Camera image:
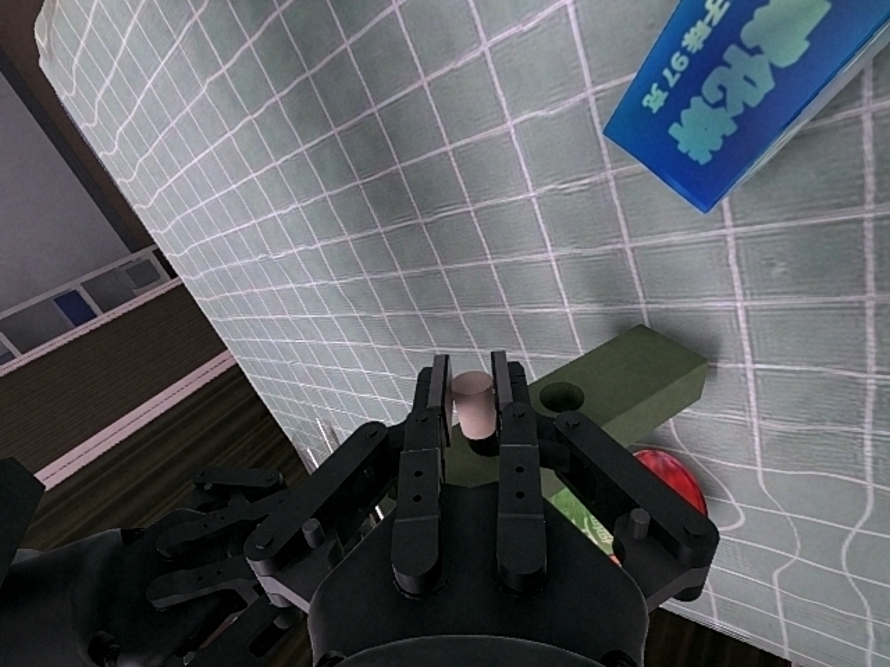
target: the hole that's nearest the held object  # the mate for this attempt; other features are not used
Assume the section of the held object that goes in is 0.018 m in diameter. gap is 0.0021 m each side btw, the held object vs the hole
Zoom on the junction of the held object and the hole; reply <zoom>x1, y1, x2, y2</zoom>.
<zoom>410, 330, 550, 470</zoom>
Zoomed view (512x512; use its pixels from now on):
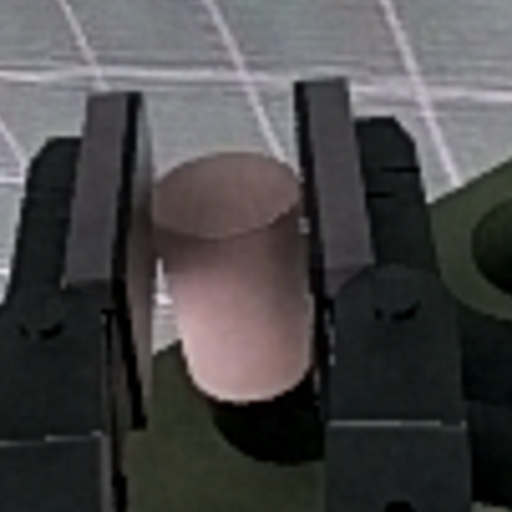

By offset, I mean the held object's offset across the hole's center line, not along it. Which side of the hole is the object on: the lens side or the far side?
the far side

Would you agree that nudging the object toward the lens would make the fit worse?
No

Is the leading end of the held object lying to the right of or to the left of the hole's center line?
left

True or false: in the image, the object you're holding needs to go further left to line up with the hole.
False

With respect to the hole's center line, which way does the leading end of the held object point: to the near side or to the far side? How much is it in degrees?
near side, 10°

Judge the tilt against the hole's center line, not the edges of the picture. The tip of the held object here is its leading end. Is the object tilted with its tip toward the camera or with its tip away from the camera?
It's tilted 10° with its tip toward the camera.

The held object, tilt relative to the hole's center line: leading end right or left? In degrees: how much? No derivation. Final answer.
0°
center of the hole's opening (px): x=293, y=395
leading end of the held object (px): x=250, y=363
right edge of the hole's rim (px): x=378, y=383
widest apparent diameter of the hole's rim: 172 px
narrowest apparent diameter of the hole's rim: 133 px
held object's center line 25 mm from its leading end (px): x=224, y=203
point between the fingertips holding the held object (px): x=224, y=180
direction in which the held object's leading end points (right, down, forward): [0.16, 0.89, 0.44]
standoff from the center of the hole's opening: 4.1 mm
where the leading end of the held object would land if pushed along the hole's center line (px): x=254, y=384
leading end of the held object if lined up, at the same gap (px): x=290, y=374
